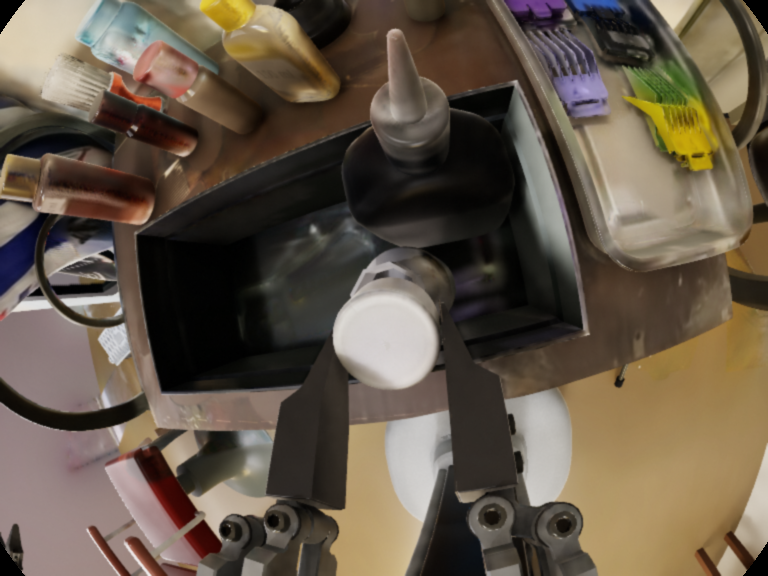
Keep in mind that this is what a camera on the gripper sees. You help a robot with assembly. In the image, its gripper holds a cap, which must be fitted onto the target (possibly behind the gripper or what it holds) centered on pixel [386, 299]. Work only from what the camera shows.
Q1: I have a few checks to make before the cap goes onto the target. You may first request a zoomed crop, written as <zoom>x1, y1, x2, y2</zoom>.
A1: <zoom>270, 240, 480, 450</zoom>
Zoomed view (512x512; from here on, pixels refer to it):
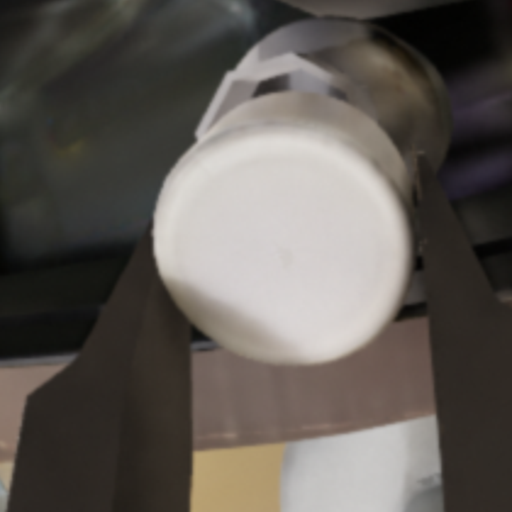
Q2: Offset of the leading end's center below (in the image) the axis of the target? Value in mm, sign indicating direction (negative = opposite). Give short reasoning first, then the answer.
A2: Leading end at [300, 202], target at [283, 145]
Gap along the axis ≈ 6.3 mm
Pushed straight on, it lands at [309, 196]
Its miss has a component of 50.1 px down in the image
Scale that way ≈ 6.69 px/mm
Offset = 50.1 / 6.69 = 7.5 mm
Answer: 7.5
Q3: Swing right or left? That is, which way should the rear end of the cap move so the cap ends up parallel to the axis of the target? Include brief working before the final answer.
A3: Leading end at [300, 202]
10 mm back along its center line: [293, 228]
If it were straight, that would be at [282, 214]
The difference has a component of 9.8 px right
At about 7.59 px/mm, that's 9.8 / 7.59 = 1.3 mm
Its rear end leans asin(1.3 / 10) = 7° that way, so its leading end points left
Answer: Left
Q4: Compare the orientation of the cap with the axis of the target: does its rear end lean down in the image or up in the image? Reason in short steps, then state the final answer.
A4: Leading end at [300, 202]
10 mm back along its center line: [293, 228]
If it were straight, that would be at [282, 214]
The difference has a component of 14.6 px down in the image
At about 7.65 px/mm, that's 14.6 / 7.65 = 1.9 mm
Its rear end leans asin(1.9 / 10) = 11° that way, so its leading end points up in the image
Answer: Down
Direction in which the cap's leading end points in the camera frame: [0.12, -0.23, 0.97]
